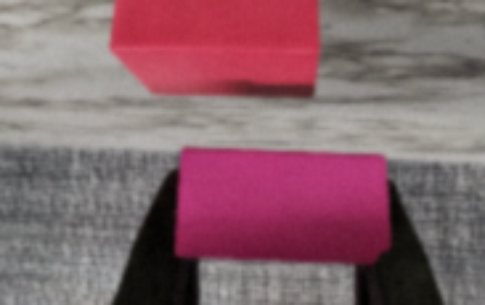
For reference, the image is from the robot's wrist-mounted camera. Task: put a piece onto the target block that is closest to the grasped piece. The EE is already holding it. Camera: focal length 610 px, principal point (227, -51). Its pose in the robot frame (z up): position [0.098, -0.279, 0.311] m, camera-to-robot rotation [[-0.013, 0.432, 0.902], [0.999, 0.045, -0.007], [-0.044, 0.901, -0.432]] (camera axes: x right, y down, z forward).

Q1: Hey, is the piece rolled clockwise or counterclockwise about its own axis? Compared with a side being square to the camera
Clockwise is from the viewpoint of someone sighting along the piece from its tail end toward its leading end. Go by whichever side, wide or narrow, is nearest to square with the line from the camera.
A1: clockwise

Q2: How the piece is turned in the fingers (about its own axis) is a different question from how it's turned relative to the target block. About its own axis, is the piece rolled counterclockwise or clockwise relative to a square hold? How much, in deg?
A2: clockwise, 6 degrees

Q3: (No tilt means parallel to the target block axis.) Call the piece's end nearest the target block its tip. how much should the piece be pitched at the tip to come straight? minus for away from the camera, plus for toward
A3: -4°

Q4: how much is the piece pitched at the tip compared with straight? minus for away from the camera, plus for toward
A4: +4°

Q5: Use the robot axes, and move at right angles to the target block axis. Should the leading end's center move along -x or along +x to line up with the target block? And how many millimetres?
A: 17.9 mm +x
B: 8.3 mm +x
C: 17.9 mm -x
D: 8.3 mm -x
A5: D

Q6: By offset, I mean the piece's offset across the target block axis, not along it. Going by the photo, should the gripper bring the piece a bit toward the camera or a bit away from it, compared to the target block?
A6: A bit toward the camera, 8.7 mm.

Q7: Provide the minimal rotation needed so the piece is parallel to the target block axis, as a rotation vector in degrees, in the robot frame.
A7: [0, -4, 0]

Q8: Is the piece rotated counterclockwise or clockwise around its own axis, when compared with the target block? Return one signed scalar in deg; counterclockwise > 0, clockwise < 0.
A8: -6

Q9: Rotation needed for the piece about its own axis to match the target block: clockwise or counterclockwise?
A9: counterclockwise

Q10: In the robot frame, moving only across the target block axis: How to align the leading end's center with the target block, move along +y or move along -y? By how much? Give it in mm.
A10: -y, 9.5 mm

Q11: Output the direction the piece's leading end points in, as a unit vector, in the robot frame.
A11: [-0.06, -0.01, -1.00]

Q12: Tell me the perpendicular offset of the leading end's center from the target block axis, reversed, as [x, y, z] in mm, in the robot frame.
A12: [-8.3, -9.5, 0.0]

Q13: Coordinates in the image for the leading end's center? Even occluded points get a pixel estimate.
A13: (276, 156)

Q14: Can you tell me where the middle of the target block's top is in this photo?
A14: (222, 78)

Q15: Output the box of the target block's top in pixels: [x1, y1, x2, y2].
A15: [105, 50, 321, 99]

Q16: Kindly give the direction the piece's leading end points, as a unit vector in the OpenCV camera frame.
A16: [0.04, -0.93, 0.37]

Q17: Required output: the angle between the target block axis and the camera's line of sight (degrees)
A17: 76 degrees

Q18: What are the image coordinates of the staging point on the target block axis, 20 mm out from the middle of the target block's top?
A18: (216, 211)

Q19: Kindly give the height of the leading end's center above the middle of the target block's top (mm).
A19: 10.7 mm

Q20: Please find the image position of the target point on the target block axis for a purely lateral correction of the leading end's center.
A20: (219, 146)

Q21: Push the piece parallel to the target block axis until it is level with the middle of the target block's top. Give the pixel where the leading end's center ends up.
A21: (277, 92)
